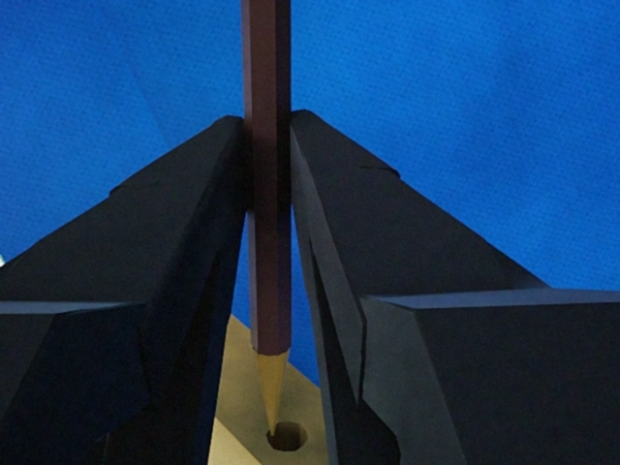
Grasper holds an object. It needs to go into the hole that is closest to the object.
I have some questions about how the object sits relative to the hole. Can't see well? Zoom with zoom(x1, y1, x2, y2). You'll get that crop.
zoom(160, 275, 350, 465)
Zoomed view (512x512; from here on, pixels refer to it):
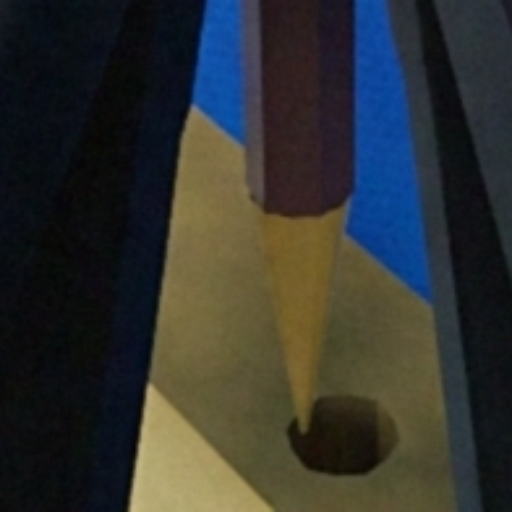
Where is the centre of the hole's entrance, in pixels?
[343, 434]
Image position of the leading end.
[303, 430]
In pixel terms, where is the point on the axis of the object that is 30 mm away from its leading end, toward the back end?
[297, 54]
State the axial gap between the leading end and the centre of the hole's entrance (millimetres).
2.9 mm
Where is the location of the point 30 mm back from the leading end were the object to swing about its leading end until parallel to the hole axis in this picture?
[295, 77]
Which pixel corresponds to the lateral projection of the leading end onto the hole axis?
[342, 405]
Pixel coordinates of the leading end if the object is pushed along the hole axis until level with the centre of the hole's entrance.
[304, 459]
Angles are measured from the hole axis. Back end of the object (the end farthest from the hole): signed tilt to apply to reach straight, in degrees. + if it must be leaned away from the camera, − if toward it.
-5°
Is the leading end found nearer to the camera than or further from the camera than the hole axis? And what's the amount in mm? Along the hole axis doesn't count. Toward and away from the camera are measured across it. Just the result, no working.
nearer, 2.3 mm
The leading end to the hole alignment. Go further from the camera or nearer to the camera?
further
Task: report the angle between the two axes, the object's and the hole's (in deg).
5°
